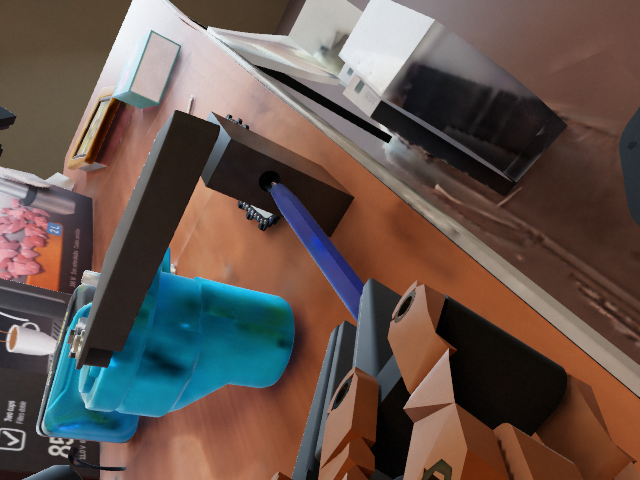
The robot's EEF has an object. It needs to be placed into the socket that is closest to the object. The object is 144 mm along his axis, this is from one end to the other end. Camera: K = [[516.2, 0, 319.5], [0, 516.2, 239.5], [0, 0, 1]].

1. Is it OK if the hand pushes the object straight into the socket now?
No. Tilt the object's tail end 2.7° left and 2.9° up in the image, pivoting on its leading end. Then guide it straight in.
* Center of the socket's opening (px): [269, 181]
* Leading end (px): [272, 183]
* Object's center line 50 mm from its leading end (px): [315, 236]
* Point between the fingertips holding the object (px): [378, 328]
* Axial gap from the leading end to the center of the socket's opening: 3.5 mm
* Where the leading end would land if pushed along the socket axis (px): [270, 180]
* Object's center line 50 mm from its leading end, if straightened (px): [309, 231]
